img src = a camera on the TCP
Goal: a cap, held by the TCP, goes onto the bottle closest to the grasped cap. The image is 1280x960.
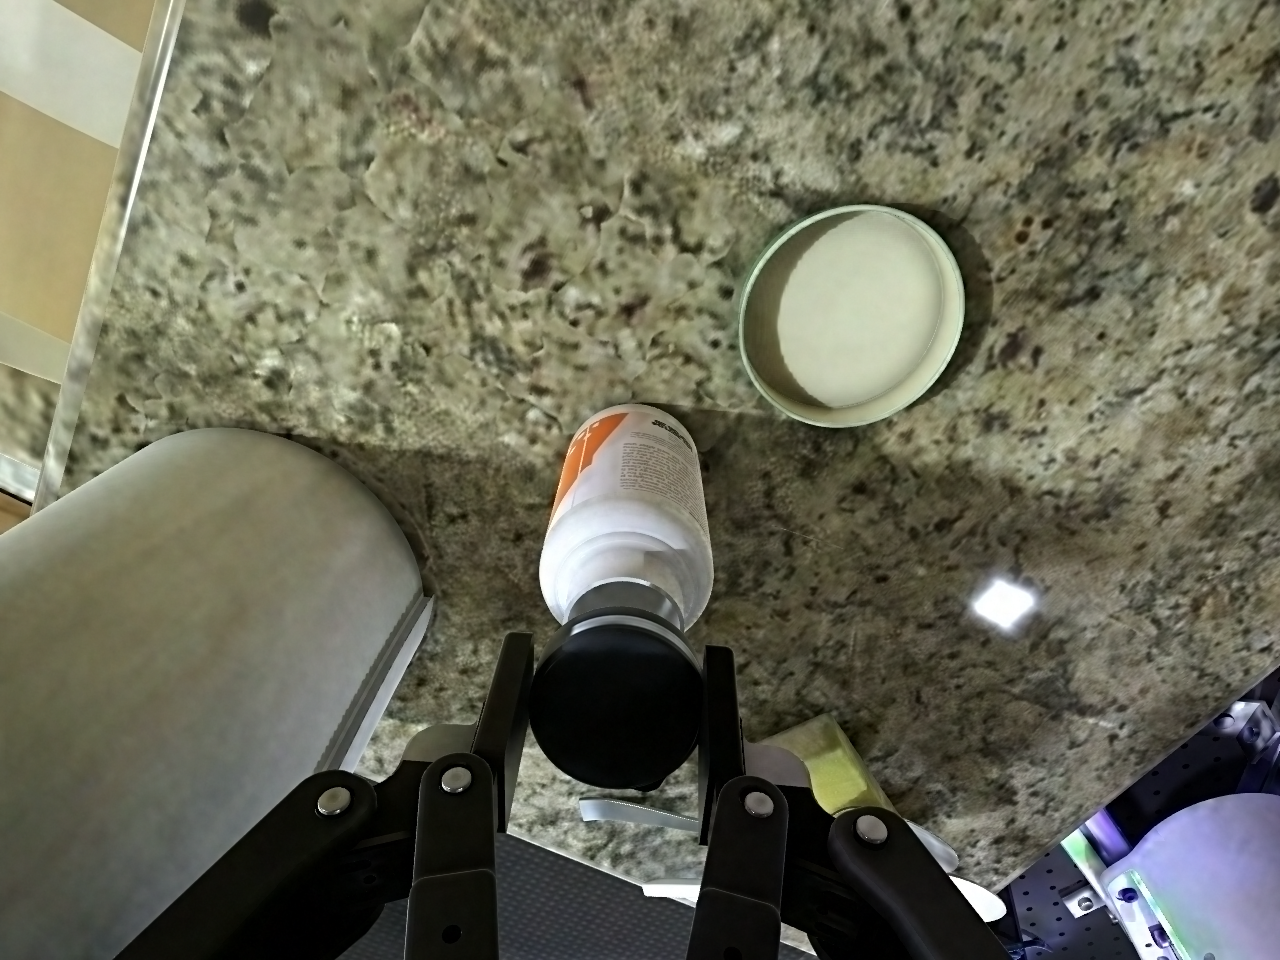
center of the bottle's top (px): (623, 628)

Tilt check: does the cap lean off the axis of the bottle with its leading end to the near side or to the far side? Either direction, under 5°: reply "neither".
far side

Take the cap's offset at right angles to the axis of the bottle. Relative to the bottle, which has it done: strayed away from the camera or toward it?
away
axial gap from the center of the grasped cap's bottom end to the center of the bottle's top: 16.4 mm
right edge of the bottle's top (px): (685, 631)
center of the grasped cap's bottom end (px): (619, 682)
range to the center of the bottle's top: 19.4 cm
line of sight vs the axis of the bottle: 37.4°
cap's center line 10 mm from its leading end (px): (617, 705)
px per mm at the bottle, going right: 3.9
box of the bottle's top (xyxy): [562, 577, 684, 676]
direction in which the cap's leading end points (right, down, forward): [0.01, -0.24, 0.97]
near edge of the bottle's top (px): (626, 576)
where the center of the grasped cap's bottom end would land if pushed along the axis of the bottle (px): (621, 639)
